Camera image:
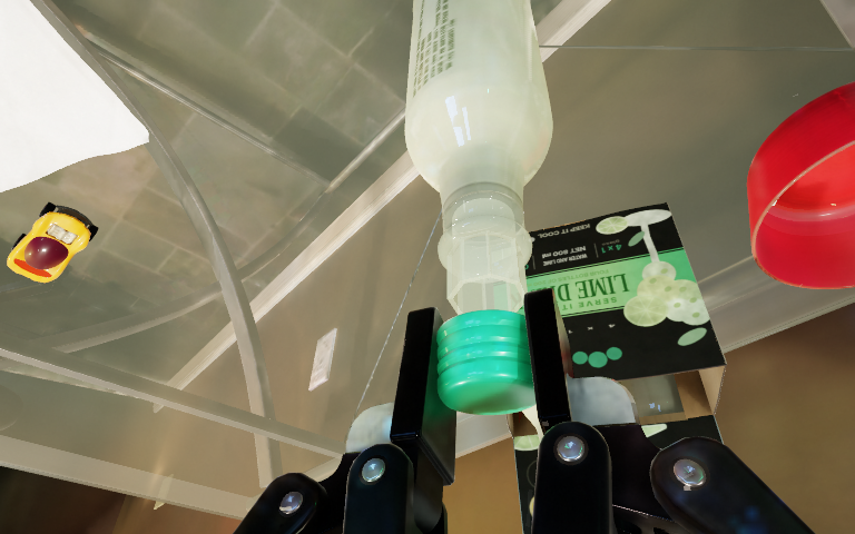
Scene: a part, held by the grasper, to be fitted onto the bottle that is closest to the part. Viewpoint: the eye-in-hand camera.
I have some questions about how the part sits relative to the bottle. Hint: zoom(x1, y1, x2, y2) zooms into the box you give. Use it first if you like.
zoom(380, 240, 570, 430)
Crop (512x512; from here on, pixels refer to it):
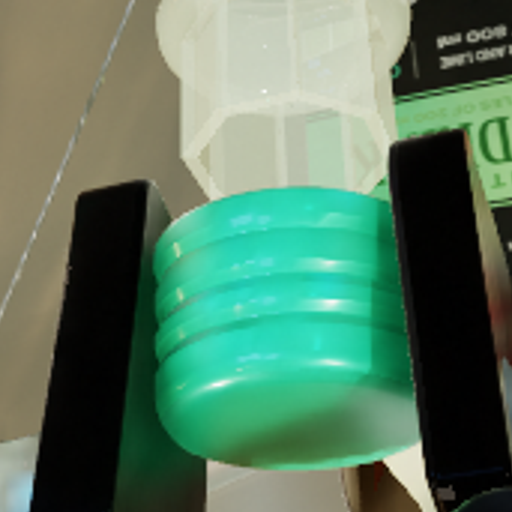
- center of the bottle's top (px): (290, 158)
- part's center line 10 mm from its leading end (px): (296, 347)

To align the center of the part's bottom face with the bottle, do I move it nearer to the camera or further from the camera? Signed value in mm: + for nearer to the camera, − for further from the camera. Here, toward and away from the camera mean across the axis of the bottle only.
+4.4

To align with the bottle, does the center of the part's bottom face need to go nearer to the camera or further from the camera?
nearer

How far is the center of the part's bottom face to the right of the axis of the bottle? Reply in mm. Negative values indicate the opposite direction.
-0.4

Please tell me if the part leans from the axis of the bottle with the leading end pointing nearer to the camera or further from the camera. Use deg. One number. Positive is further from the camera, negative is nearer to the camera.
-7
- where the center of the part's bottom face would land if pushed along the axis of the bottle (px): (287, 185)
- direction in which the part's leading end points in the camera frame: [0.00, -0.84, 0.54]
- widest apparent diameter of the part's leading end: 277 px
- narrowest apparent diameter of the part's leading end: 123 px
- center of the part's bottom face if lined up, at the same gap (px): (293, 220)
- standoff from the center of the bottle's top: 7.0 mm
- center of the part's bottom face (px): (290, 247)
